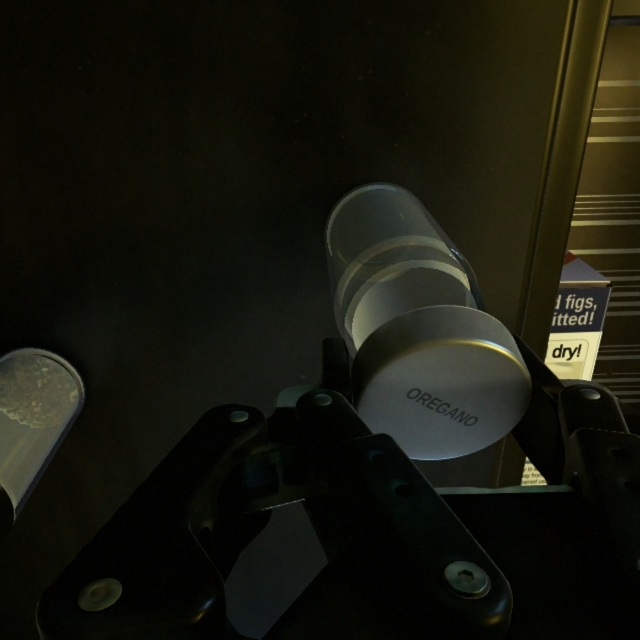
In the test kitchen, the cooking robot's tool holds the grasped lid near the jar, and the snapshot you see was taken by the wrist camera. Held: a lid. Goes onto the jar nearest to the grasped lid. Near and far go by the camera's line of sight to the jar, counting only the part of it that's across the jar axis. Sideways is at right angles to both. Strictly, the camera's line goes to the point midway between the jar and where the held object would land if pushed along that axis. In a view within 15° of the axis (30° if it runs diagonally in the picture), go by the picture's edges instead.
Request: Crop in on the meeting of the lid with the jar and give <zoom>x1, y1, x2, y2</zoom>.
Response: <zoom>260, 200, 610, 550</zoom>
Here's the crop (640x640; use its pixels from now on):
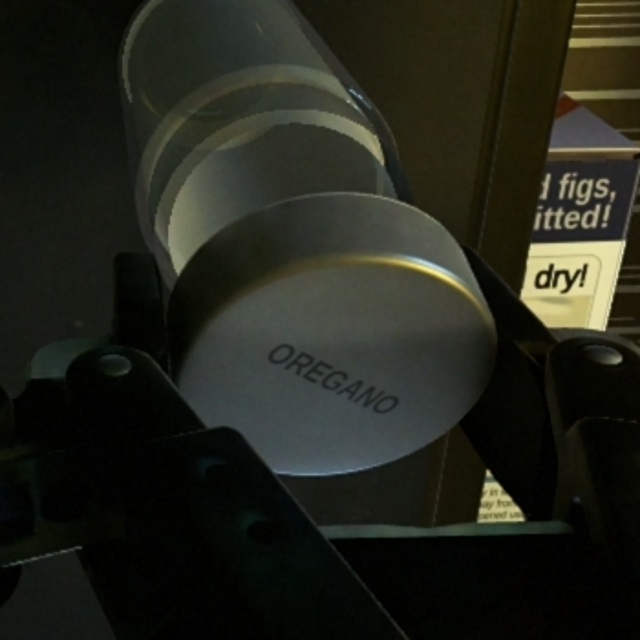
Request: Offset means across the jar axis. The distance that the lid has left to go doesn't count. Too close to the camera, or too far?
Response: Too far.
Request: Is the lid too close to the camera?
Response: No.
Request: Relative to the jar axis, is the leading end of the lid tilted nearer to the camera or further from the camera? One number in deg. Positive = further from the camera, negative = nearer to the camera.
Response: -11
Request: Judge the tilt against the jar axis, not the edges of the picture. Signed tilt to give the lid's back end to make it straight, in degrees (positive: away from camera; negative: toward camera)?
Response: -11°
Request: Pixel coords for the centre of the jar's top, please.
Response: x=270, y=198
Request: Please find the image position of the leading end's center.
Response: x=316, y=309
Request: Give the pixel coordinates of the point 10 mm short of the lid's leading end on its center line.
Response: x=329, y=359
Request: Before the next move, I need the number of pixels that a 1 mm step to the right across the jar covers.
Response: 6.2
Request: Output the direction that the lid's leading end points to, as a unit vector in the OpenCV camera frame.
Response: [-0.02, -0.63, 0.78]
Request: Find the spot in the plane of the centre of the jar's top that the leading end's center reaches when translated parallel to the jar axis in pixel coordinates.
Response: x=289, y=246
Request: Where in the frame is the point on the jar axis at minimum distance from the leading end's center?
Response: x=295, y=258
